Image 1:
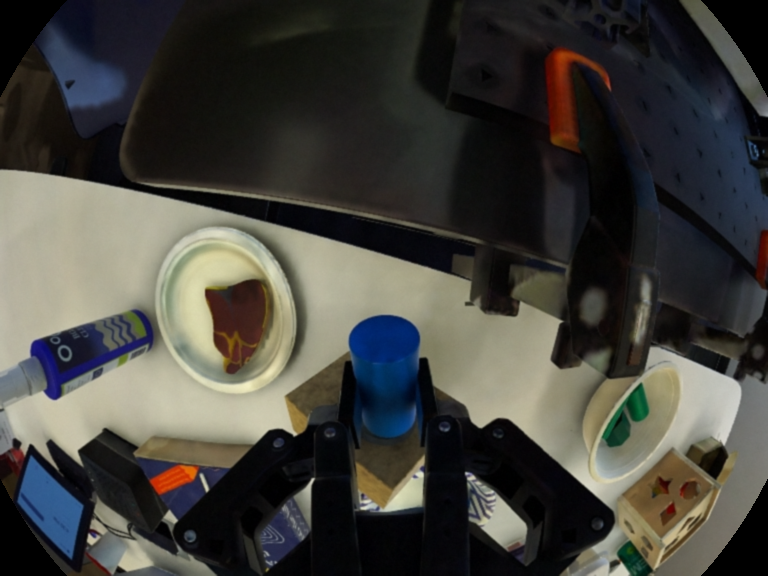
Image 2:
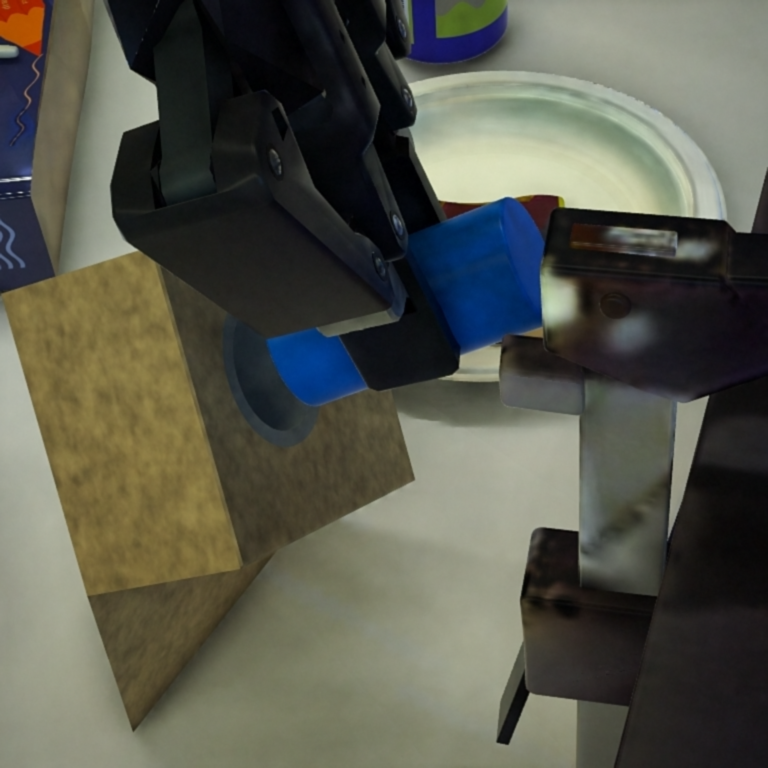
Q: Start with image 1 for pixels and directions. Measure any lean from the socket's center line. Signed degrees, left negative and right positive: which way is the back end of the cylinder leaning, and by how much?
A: -9°
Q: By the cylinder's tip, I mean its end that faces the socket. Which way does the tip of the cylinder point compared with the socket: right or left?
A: Right
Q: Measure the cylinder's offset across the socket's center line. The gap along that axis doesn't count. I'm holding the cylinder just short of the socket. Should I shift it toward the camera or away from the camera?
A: I should shift it away from the camera.
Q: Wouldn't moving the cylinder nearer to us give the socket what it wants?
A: No
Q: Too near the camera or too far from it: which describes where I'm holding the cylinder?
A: Too near the camera.
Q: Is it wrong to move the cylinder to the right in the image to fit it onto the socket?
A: Yes
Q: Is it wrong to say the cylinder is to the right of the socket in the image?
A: No
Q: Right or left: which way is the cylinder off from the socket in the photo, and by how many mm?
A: Right, 3 mm
